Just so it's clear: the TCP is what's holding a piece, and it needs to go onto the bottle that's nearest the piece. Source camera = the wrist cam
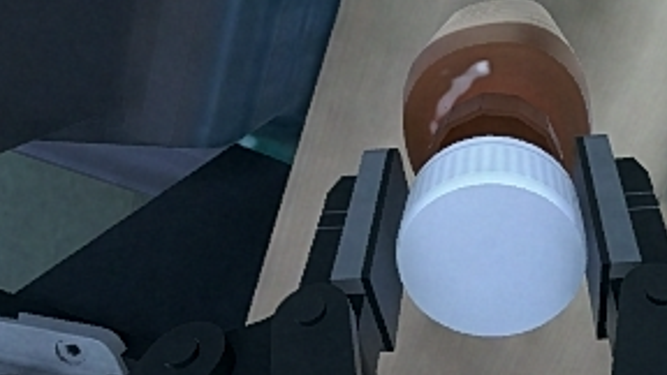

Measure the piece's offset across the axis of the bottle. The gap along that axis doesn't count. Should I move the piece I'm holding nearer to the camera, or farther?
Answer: I should move it nearer.
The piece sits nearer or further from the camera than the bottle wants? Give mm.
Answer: Further, 6 mm.
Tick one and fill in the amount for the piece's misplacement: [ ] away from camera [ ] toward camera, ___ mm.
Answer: Away from camera, 6 mm
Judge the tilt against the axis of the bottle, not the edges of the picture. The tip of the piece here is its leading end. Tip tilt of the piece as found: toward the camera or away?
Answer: As found, the tip is tilted 7° toward the camera.
